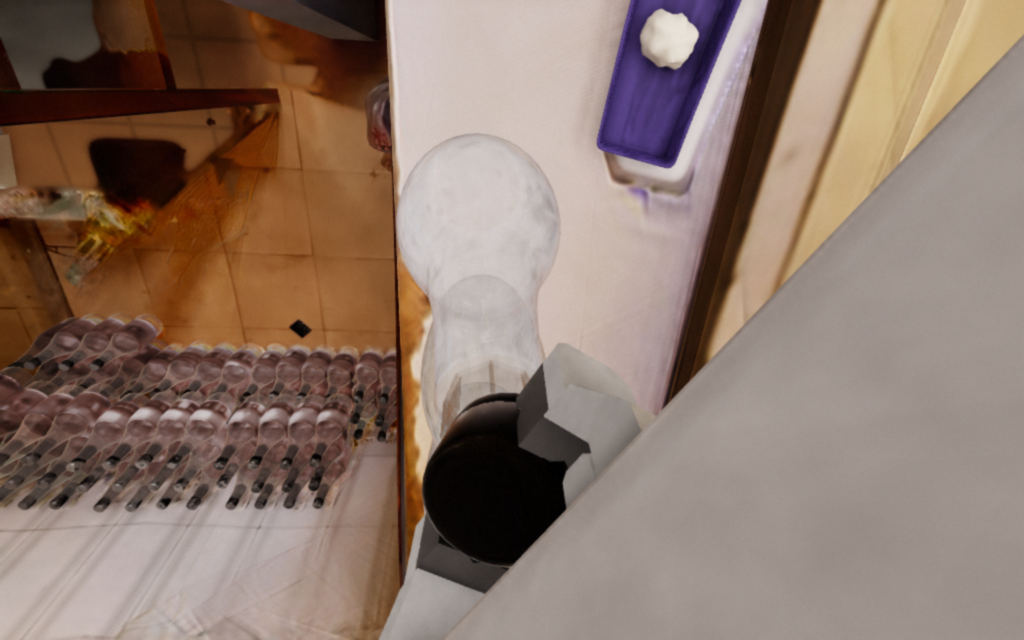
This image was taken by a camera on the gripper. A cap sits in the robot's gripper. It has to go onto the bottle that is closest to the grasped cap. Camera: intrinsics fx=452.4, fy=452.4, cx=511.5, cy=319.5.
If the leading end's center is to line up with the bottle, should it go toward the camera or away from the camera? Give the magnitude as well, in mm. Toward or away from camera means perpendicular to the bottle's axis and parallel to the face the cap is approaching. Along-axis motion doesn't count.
0 mm
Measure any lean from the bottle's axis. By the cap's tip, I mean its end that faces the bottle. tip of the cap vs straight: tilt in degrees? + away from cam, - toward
+11°
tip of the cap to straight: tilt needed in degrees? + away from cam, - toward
-11°
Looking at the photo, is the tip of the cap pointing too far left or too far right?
It's pointing too far right.
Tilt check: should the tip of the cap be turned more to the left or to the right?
left
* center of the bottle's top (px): [493, 435]
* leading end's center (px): [513, 453]
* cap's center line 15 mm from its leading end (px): [497, 497]
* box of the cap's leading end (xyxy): [449, 391, 581, 509]
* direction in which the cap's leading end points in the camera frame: [0.21, -0.29, 0.93]
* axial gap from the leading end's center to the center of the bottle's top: 7 mm
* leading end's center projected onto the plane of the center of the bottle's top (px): [511, 433]
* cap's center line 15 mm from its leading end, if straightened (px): [519, 508]
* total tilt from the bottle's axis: 19°
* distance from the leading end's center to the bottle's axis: 4 mm
